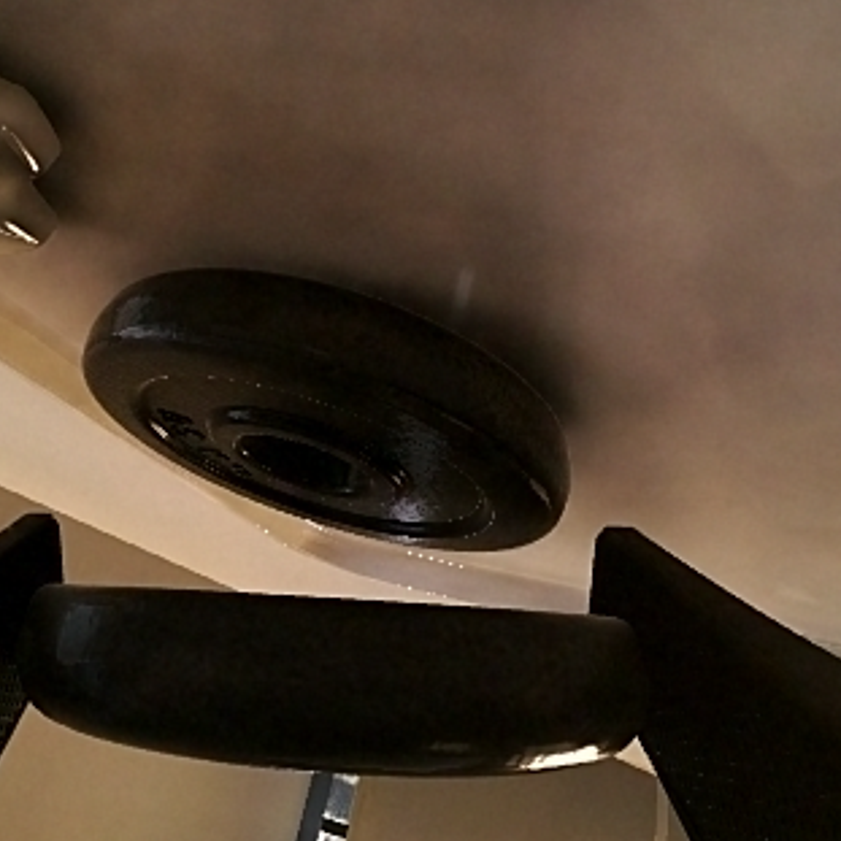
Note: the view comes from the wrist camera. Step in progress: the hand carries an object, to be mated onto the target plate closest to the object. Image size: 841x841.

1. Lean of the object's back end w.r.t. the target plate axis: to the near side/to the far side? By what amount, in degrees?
far side, 5 deg

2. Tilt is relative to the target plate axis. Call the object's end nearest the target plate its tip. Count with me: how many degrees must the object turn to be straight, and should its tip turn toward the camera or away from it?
5 degrees, away from the camera.

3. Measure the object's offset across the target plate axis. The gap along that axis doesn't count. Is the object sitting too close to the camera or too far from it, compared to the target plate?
Too close

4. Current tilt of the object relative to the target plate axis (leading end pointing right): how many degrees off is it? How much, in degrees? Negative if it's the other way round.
-15

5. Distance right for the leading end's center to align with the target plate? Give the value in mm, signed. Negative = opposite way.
-11

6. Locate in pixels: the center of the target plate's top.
(299, 469)

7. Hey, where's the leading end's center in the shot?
(326, 600)

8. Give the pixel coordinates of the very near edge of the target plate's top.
(313, 378)

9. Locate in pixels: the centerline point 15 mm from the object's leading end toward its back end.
(322, 705)

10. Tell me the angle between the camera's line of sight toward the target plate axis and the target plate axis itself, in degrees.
75 deg

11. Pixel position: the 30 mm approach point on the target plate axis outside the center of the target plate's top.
(243, 638)

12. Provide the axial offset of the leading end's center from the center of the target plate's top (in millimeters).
21 mm

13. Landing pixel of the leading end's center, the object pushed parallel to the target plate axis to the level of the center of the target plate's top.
(359, 483)

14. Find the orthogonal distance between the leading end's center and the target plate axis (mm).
12 mm
